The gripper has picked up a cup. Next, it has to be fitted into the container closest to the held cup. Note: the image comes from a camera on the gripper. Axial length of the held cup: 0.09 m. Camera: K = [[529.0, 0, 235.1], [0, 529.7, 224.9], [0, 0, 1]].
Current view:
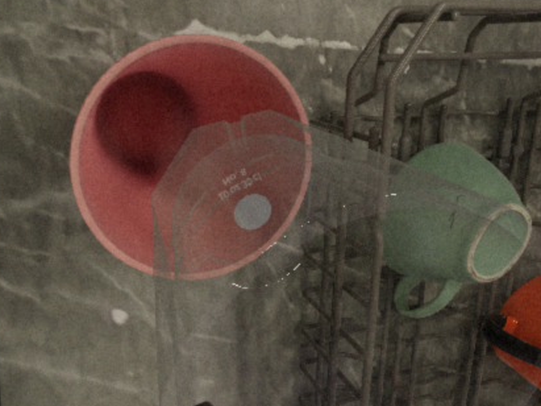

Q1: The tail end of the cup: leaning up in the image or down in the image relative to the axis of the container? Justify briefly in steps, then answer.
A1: Leading end at (247, 204)
50 mm back along its center line: (301, 281)
If it were straight, that would be at (311, 256)
The difference has a component of 24.9 px down in the image
At about 3.59 px/mm, that's 24.9 / 3.59 = 6.9 mm
Its tail end leans asin(6.9 / 50) = 8° that way, so its leading end points up in the image
Final answer: Down
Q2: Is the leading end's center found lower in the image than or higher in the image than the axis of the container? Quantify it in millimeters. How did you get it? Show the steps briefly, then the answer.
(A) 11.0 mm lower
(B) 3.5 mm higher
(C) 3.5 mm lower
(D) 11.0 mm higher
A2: Leading end at (247, 204), container at (199, 166)
Gap along the axis ≈ 15.3 mm
Pushed straight in, it lands at (233, 193)
Its miss has a component of 29.8 px down in the image
Scale that way ≈ 2.71 px/mm
Offset = 29.8 / 2.71 = 11.0 mm
Final answer: A
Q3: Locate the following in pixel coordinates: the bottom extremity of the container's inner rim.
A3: (201, 273)
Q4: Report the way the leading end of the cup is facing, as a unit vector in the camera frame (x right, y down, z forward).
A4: [-0.26, -0.43, 0.86]
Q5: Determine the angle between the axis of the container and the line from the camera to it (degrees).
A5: 18 degrees
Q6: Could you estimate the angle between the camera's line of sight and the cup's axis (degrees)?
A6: 29 degrees
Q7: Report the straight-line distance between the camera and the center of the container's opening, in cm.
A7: 18.9 cm
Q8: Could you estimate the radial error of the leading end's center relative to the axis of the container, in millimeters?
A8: 16.7 mm
